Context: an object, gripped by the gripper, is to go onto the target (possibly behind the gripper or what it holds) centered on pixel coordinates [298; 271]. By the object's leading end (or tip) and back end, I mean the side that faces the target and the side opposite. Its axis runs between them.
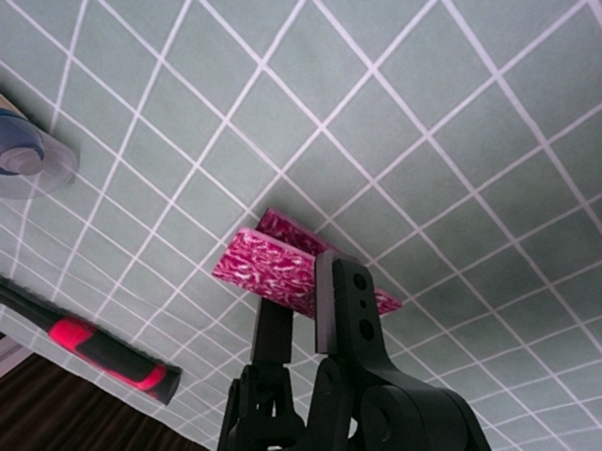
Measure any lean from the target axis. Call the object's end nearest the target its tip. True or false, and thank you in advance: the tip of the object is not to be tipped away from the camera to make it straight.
False

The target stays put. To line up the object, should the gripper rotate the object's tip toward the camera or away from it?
Rotate the tip 24° away from the camera.

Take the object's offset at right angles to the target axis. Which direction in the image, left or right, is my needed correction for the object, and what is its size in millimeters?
Left, 4 mm

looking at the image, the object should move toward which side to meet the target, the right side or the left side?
the left side

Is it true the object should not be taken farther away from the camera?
No

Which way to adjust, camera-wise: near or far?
Far.
